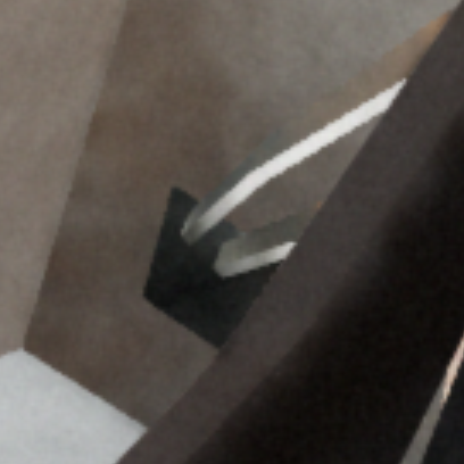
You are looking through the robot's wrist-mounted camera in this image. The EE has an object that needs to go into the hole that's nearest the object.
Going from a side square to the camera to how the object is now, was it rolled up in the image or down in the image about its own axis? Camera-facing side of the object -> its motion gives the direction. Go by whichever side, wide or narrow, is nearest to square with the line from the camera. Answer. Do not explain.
down
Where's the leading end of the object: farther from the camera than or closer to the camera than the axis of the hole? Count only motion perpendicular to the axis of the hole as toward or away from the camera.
closer
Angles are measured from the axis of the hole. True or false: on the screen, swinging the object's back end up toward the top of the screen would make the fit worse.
True
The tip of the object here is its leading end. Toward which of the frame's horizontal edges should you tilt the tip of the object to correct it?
Toward the top edge
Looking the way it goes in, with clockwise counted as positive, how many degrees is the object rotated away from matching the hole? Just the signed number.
+15
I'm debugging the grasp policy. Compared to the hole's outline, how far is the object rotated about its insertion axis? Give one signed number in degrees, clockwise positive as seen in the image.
15°
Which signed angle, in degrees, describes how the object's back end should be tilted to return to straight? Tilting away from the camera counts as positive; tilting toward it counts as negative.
-6°
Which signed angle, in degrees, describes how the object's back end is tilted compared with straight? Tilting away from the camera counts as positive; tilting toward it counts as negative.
+6°
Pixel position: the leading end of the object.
(206, 244)
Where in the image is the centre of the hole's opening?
(214, 278)
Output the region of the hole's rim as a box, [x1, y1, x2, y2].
[142, 183, 282, 374]
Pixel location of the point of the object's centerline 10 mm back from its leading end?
(313, 180)
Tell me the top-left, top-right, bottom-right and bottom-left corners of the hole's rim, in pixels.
(173, 183), (282, 259), (256, 374), (142, 298)
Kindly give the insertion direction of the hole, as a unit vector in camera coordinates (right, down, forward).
[-0.71, 0.38, 0.59]
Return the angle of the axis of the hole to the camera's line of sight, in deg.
46°
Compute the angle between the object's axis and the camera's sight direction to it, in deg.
53°
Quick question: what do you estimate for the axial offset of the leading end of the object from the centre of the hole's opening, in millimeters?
1.4 mm
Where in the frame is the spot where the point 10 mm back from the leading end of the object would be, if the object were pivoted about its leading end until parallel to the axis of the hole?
(311, 201)
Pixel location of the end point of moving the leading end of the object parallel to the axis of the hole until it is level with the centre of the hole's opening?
(193, 250)
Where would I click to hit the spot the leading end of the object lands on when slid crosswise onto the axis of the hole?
(228, 272)
